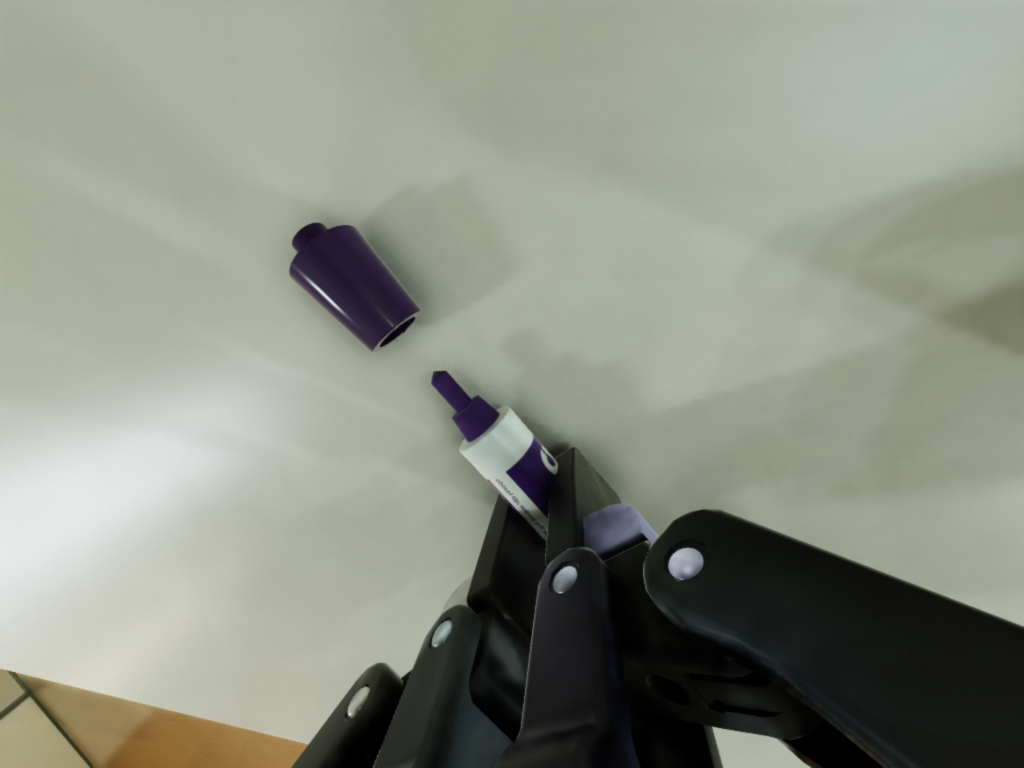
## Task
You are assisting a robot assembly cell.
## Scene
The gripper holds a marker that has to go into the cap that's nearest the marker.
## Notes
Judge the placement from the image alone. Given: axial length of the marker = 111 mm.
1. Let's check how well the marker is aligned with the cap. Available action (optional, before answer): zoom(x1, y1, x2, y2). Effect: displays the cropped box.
zoom(360, 270, 550, 460)
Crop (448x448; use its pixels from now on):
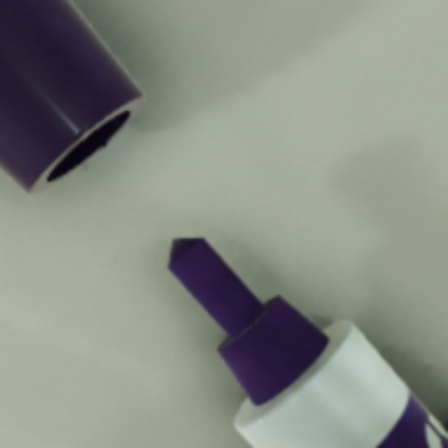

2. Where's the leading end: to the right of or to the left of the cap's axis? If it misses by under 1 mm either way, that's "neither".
neither

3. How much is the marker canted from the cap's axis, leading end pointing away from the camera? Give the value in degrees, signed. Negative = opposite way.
0

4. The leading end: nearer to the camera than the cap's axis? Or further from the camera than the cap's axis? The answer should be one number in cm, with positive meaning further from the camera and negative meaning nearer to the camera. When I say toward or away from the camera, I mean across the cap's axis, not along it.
-0.17

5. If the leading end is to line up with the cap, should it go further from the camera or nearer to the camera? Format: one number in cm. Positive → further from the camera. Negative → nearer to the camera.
+0.17

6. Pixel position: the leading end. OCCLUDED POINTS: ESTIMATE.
(172, 238)

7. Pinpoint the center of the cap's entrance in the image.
(89, 146)

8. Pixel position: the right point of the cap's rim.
(130, 111)

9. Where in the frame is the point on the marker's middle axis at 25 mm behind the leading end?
(326, 410)

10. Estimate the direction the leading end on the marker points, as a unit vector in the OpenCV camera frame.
[-0.64, -0.75, -0.16]

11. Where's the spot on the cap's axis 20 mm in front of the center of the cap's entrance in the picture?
(220, 286)

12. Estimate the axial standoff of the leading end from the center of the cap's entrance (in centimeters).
1.28 cm

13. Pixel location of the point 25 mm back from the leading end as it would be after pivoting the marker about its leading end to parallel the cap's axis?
(329, 407)

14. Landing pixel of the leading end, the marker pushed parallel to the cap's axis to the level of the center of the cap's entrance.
(86, 145)
